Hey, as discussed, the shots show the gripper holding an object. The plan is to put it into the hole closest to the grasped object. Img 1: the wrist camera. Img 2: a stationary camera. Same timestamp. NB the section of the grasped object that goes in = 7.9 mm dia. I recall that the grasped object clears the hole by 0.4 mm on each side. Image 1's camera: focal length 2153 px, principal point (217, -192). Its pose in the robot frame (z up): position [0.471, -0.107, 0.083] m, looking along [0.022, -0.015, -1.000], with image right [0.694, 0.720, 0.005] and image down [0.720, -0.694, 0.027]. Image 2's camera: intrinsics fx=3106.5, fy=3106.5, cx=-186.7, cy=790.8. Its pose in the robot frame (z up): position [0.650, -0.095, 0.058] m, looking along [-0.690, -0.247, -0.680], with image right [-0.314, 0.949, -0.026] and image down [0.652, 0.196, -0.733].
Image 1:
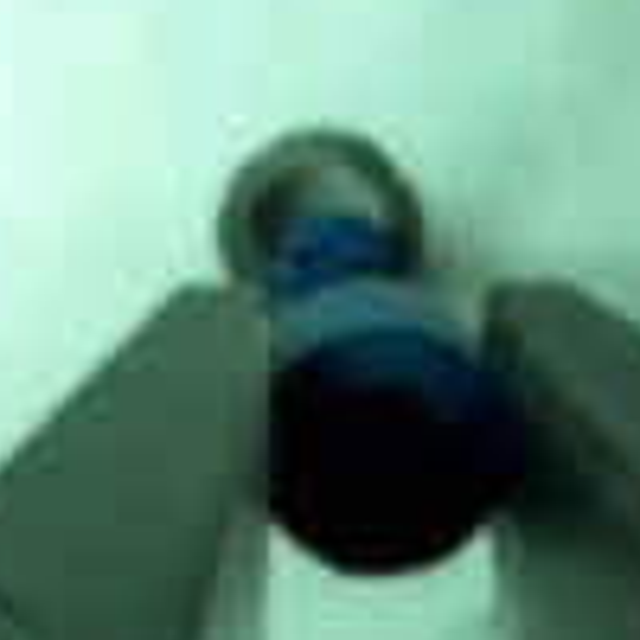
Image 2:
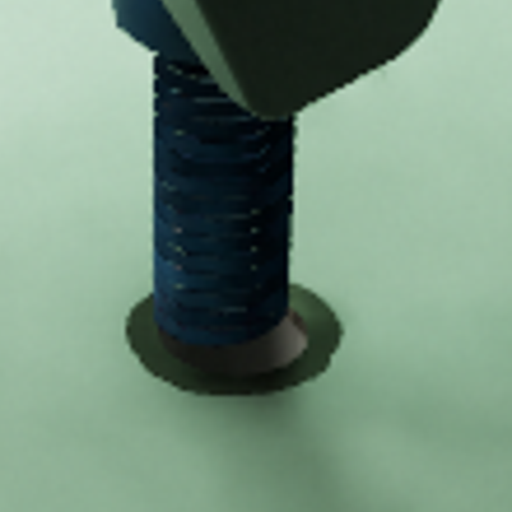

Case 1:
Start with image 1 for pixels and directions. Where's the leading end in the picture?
(338, 274)
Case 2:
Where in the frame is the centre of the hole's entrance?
(319, 235)
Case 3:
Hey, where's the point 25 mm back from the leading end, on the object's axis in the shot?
(377, 431)
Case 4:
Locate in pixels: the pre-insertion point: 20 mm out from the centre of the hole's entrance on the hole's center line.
(340, 321)
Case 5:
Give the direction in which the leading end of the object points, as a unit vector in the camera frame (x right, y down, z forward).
[-0.02, -0.09, 1.00]
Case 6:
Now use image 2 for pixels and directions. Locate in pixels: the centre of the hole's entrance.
(232, 331)
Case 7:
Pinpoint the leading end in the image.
(220, 307)
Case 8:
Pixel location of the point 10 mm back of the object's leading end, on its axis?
(223, 162)
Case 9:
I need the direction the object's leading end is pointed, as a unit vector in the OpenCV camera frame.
[0.07, 0.70, 0.71]
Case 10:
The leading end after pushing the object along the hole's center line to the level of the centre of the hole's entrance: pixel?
(217, 348)
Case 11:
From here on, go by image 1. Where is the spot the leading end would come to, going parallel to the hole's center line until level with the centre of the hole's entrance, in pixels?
(335, 263)
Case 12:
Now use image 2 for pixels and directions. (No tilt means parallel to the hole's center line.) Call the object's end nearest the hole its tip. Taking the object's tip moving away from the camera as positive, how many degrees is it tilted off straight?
3°
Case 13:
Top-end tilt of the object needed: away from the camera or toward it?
The top end needs tilting 3° away from the camera.
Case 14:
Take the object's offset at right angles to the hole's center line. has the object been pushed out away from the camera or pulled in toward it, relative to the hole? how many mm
pulled in toward the camera, 1.8 mm
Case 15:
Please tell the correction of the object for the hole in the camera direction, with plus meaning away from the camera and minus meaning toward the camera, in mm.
+1.8 mm
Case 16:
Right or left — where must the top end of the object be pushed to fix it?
It must be pushed to the right.
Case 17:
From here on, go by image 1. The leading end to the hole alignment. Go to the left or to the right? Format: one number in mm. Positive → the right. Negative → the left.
-1.0
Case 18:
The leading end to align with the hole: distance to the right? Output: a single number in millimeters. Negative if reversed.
-1.0
